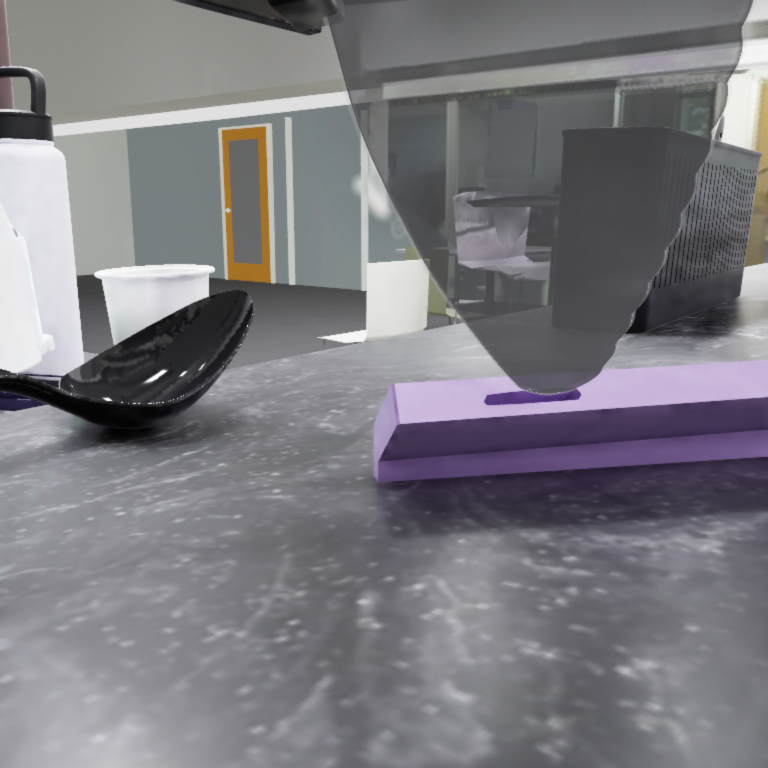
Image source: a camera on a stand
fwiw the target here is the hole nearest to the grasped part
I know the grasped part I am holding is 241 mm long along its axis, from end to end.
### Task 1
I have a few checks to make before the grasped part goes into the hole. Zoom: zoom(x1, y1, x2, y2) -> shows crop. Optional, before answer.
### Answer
zoom(338, 110, 768, 540)
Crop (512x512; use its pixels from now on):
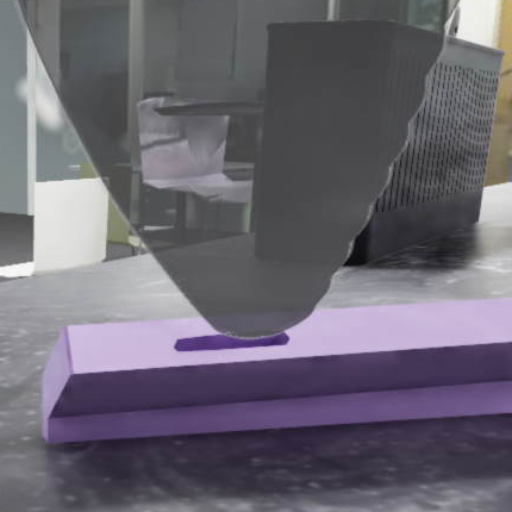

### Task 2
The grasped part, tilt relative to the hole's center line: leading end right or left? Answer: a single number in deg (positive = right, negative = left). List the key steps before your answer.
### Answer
Leading end at [263, 336]
50 mm back along its center line: [258, 172]
If it were straight, that would be at [381, 215]
The difference has a component of 107.7 px left
At about 6.36 px/mm, that's 107.7 / 6.36 = 16.9 mm
Its tail end leans asin(16.9 / 50) = 20° that way, so its leading end points right
Answer: +20

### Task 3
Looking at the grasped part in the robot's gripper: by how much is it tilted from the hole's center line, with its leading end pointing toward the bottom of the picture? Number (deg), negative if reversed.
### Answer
+9
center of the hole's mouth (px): [231, 340]
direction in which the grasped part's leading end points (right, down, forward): [0.20, 0.50, 0.84]
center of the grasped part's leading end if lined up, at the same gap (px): [237, 335]
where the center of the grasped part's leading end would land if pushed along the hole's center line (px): [257, 341]
